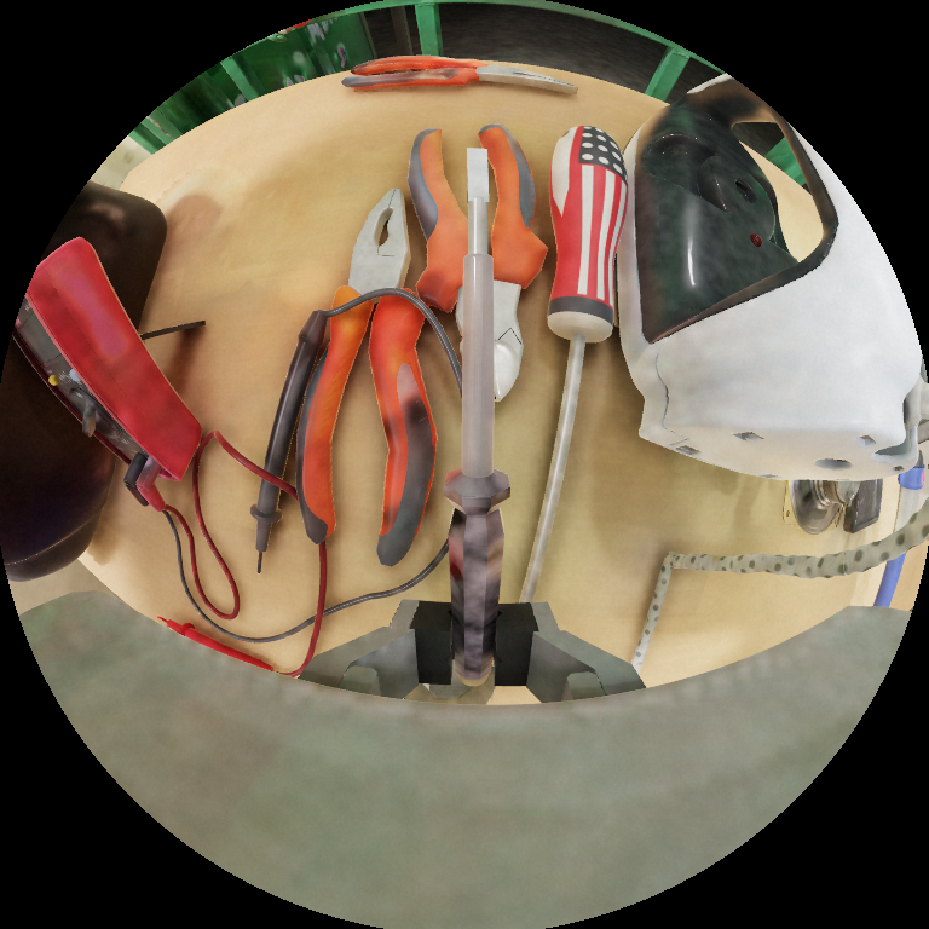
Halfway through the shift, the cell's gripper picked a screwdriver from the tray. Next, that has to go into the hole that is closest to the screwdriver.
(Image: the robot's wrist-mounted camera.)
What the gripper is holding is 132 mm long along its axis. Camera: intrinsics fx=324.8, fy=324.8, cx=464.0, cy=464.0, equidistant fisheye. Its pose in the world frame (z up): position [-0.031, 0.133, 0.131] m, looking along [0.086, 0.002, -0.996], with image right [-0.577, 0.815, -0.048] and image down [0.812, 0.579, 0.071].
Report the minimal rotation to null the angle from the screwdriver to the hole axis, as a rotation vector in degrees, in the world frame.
[-2, 3, 0]
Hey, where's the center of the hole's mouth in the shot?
(447, 677)
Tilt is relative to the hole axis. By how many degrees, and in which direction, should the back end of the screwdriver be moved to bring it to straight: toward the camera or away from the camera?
3°, toward the camera
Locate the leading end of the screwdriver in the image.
(473, 674)
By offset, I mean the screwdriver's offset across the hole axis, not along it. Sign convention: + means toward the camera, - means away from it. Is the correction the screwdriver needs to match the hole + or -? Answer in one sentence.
The correction is -.
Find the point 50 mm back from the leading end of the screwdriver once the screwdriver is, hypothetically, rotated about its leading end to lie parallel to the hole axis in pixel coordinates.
(474, 580)
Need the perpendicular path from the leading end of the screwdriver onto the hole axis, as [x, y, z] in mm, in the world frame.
[4.8, -7.3, -0.4]
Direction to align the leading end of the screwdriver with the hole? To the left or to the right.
Left
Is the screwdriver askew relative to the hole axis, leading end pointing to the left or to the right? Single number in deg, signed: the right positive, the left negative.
-1
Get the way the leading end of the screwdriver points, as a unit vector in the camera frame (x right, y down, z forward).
[0.01, 0.90, 0.43]
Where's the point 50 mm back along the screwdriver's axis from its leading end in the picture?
(476, 570)
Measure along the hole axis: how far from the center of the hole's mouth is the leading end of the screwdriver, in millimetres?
4.6 mm
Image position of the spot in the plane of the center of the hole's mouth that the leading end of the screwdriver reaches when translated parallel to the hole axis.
(473, 679)
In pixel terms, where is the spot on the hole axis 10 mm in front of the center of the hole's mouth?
(445, 665)
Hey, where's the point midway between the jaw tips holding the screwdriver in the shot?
(474, 620)
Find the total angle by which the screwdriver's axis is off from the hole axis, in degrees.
3 deg
